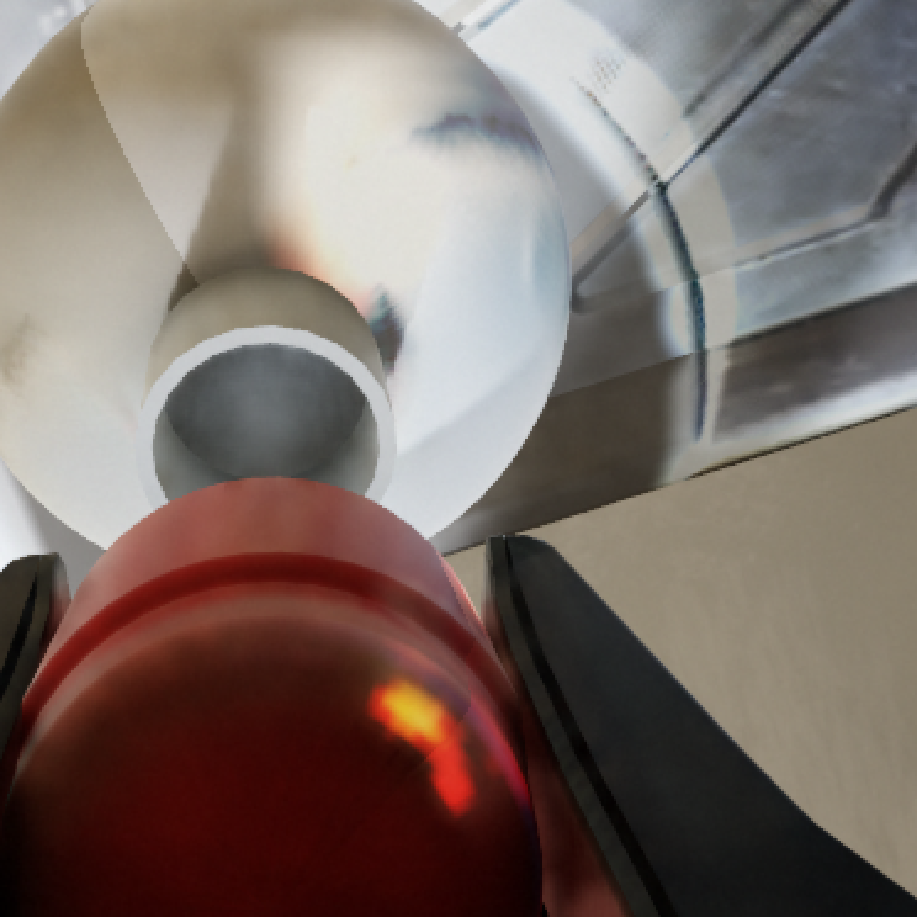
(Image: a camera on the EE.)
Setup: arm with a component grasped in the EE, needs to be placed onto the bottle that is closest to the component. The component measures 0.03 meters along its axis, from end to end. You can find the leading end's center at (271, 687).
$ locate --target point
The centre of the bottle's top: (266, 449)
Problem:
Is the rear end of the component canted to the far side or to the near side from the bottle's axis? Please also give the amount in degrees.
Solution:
15 degrees to the near side
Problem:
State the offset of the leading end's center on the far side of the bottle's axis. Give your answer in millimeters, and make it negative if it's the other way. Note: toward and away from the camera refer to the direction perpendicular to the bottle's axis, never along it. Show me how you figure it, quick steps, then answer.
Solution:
Leading end at (271, 687), bottle at (266, 449)
Gap along the axis ≈ 32.7 mm
Pushed straight on, it lands at (265, 468)
Its miss has a component of 18.9 px to the far side
Scale that way ≈ 10.71 px/mm
Offset = 18.9 / 10.71 = 1.8 mm
Answer: 1.8
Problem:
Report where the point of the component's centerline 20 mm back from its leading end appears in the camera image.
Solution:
(271, 816)
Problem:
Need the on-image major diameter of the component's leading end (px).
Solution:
433
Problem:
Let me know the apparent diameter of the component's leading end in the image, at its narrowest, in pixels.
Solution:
424
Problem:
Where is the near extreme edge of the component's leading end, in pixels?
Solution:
(266, 472)
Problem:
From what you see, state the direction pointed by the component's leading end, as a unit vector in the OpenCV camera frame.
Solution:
[-0.04, -0.01, 1.00]
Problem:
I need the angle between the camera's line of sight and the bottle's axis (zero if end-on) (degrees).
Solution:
25
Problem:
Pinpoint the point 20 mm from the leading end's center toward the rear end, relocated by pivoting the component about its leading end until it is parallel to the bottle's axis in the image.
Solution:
(277, 909)
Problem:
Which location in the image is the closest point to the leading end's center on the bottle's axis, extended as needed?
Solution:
(272, 663)
